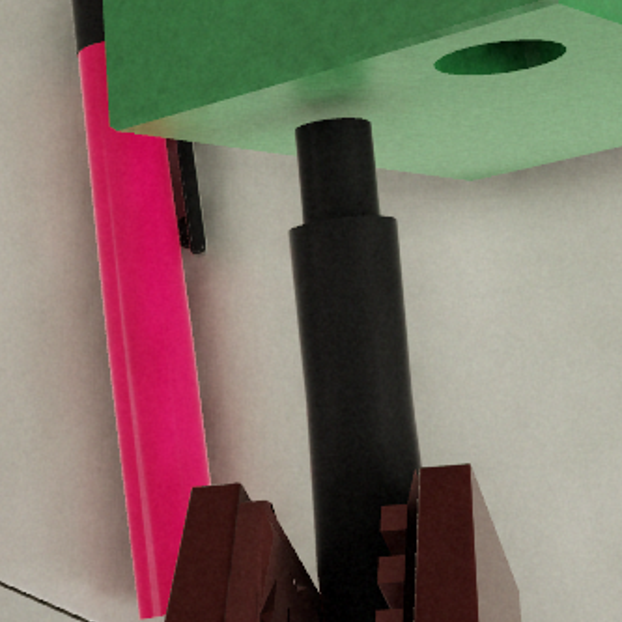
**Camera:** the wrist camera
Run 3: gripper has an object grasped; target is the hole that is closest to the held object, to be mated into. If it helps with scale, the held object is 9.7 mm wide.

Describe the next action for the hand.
Move the object 15.2 mm to the right and 10.2 mm nearer to the camera. Then slide it straight in.
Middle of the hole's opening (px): [500, 58]
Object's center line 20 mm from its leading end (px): [355, 353]
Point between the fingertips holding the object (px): [361, 553]
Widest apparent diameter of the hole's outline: 134 px
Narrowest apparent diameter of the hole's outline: 32 px
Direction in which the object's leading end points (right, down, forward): [-0.12, -0.94, 0.32]
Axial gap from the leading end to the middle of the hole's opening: 2.1 mm
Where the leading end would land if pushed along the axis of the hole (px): [330, 104]
